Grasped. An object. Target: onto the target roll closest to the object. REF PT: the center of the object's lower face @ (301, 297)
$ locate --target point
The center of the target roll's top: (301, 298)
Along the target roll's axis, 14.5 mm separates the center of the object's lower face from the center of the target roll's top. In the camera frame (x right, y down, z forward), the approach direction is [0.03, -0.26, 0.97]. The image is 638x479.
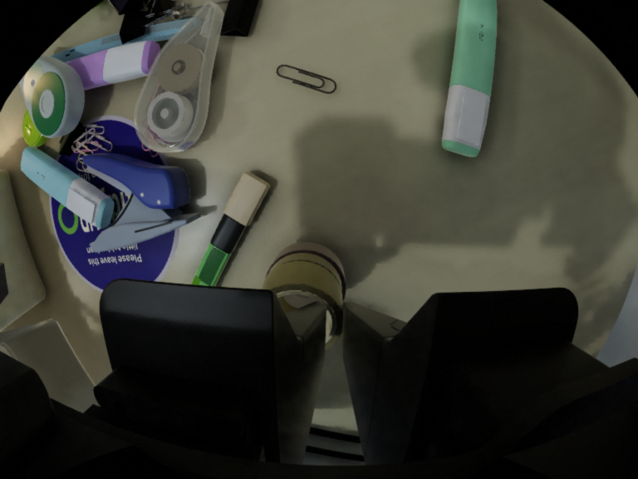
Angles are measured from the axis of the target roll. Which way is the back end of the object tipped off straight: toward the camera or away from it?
The back end is tipped away from the camera.
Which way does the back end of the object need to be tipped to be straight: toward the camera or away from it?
The back end needs to be tipped toward the camera.
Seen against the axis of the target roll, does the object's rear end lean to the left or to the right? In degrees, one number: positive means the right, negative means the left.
+1
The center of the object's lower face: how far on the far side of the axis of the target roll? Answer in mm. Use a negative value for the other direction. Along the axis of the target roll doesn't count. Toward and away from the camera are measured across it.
-8.0
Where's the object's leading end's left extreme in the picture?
(261, 289)
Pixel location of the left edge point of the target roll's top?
(261, 290)
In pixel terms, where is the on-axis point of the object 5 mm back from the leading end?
(300, 303)
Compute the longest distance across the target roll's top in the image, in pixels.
81
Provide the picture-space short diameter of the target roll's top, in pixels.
72
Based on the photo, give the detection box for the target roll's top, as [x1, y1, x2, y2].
[262, 260, 342, 332]
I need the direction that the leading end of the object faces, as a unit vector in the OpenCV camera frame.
[0.03, -0.37, 0.93]
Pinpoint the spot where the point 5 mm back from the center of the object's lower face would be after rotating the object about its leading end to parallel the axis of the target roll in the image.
(300, 302)
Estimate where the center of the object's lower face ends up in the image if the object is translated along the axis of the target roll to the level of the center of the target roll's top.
(303, 283)
